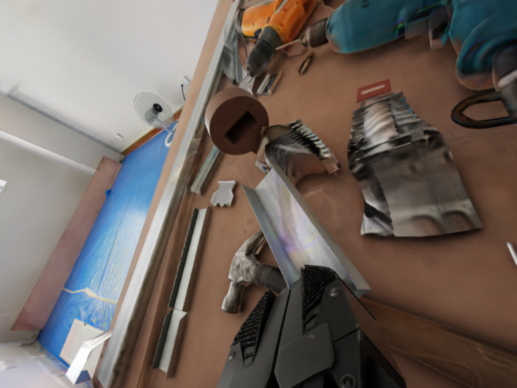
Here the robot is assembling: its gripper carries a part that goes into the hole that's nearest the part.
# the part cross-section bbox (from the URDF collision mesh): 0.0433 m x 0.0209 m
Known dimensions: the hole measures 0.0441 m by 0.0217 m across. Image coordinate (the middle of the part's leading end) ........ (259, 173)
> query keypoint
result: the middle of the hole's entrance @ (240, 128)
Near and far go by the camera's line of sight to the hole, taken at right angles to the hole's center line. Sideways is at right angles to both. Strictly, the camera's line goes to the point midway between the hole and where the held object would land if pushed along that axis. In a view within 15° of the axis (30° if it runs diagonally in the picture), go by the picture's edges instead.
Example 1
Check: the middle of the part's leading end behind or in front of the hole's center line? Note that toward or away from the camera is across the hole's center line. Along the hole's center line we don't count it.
Behind
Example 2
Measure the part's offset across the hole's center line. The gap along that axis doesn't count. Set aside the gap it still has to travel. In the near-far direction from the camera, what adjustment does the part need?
Move it nearer the camera.
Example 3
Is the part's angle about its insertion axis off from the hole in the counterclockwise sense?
Yes.
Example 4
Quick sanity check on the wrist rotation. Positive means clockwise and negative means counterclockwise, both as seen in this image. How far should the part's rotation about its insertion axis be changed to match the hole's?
10°
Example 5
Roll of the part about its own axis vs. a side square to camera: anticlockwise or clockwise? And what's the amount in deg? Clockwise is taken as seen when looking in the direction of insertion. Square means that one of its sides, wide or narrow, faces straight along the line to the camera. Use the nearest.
Anticlockwise, 25°
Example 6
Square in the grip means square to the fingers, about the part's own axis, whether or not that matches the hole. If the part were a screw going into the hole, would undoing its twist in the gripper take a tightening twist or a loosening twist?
It would take a tightening twist of 12 degrees.
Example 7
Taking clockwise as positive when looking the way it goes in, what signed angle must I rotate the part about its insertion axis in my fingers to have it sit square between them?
12°
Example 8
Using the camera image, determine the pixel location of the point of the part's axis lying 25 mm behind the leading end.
(267, 187)
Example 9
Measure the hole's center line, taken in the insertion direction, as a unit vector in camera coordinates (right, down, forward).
[-0.35, -0.66, 0.66]
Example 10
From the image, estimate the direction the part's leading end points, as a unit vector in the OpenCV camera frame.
[-0.34, -0.64, 0.69]
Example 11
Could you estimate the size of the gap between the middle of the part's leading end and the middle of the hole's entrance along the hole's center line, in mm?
68 mm
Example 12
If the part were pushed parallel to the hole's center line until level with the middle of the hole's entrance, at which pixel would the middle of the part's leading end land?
(241, 143)
